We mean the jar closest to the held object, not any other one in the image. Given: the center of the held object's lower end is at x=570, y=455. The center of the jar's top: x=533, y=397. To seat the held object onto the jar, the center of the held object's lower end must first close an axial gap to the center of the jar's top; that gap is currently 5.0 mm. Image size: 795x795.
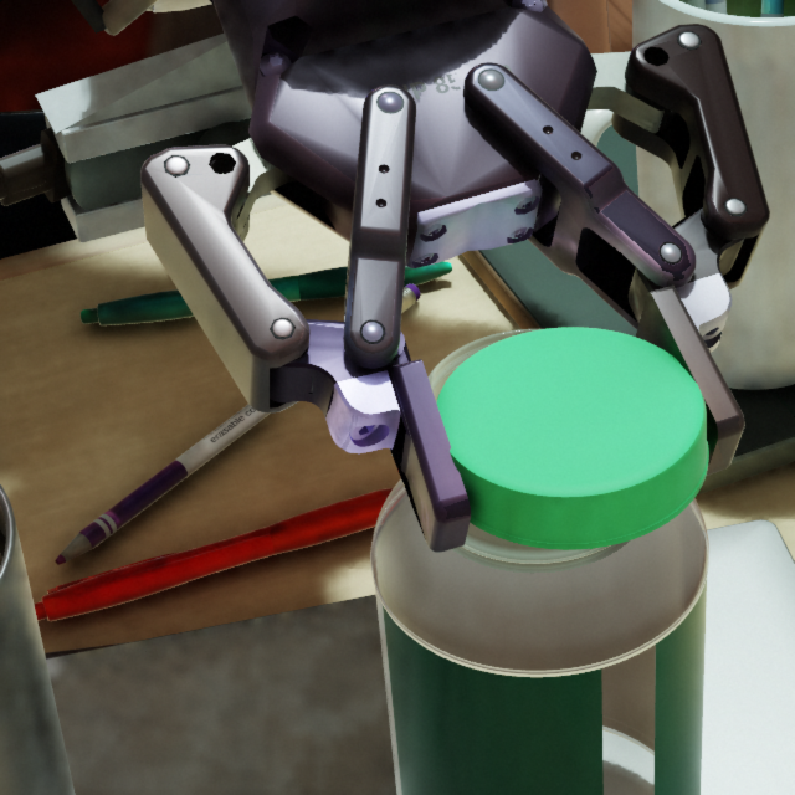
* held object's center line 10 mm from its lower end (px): x=569, y=420
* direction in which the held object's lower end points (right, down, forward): [0.07, 0.78, 0.63]
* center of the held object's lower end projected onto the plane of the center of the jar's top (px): x=570, y=473
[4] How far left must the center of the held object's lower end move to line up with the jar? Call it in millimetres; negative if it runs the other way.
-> 8
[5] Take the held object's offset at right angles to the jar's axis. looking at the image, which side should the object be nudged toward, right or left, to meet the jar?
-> left
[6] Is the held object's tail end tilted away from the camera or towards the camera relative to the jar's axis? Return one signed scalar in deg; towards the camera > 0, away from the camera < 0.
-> -0.4
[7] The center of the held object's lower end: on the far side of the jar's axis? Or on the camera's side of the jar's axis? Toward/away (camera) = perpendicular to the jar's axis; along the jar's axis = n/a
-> camera's side
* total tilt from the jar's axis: 0.5°
